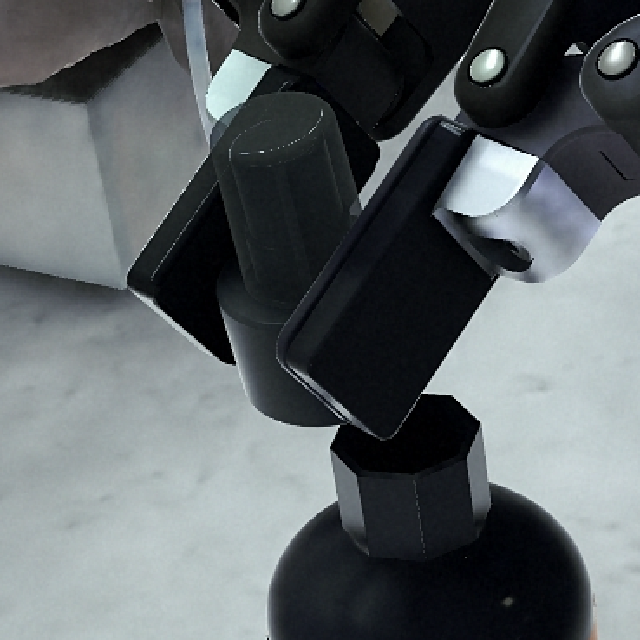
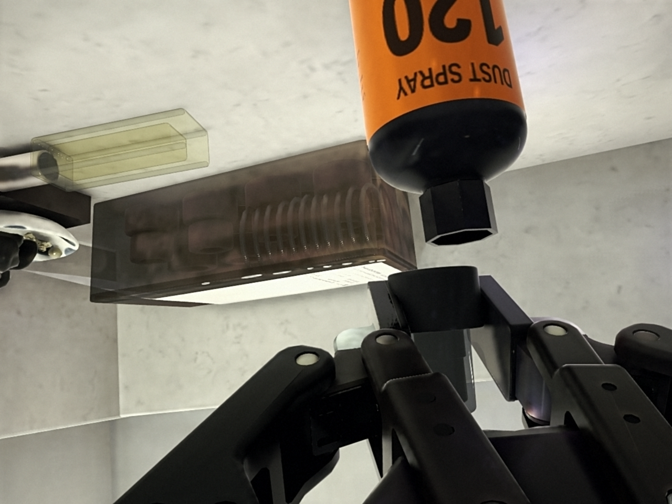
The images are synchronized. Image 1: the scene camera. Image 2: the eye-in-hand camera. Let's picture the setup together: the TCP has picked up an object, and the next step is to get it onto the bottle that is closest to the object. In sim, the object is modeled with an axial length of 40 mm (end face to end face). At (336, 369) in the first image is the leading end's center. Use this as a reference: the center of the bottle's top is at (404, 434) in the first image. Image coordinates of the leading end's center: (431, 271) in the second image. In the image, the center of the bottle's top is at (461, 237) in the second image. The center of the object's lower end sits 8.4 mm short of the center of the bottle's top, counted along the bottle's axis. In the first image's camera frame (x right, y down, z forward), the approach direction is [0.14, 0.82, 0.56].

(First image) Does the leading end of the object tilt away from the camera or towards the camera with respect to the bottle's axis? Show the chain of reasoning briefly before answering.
Leading end at (336, 369)
30 mm back along its center line: (288, 188)
If it were straight, that would be at (306, 181)
The difference has a component of 3.7 px towards the camera
At about 3.92 px/mm, that's 3.7 / 3.92 = 0.9 mm
Its rear end leans asin(0.9 / 30) = 2° that way, so its leading end points away from the camera
So: Away
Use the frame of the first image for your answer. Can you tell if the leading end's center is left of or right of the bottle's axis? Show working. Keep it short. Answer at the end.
Leading end at (336, 369), bottle at (404, 434)
Gap along the axis ≈ 8.4 mm
Pushed straight on, it lands at (344, 418)
Its miss has a component of 57.3 px left
Scale that way ≈ 7.29 px/mm
Offset = 57.3 / 7.29 = 7.9 mm
So: Left
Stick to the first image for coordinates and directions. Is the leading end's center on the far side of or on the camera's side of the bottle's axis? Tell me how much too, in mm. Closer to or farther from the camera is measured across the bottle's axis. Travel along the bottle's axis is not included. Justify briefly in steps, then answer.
The first image: leading end at (336, 369), bottle at (404, 434)
The second image: leading end at (431, 271), bottle at (461, 237)
Let g be the gap along the axis, d the offset away from the first image's camera, and s the offset to the right in the first image
s ≈ -7.9 mm
In the first image it looks 10.1 mm out along the axis: 0.81 g + 0.59 d + 0.01 s = 10.1
In the second image it looks 8.2 mm out along the axis: 0.98 g - 0.17 d - 0.12 s = 8.2
Solving: g = 8.4 mm, d = 5.7 mm
So: Far side, 5.7 mm
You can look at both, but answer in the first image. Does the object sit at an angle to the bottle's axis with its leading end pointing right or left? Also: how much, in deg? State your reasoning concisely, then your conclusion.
Leading end at (336, 369)
30 mm back along its center line: (288, 188)
If it were straight, that would be at (306, 181)
The difference has a component of 18.9 px left
At about 7.73 px/mm, that's 18.9 / 7.73 = 2.4 mm
Its rear end leans asin(2.4 / 30) = 5° that way, so its leading end points right
So: Right, 5°
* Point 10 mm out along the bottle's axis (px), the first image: (396, 375)
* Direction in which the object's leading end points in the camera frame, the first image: [0.21, 0.78, 0.58]
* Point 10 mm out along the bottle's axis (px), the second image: (466, 271)
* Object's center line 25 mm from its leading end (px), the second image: (441, 358)
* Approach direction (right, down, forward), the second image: [-0.11, -0.97, 0.21]
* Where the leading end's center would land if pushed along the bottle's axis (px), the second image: (427, 243)
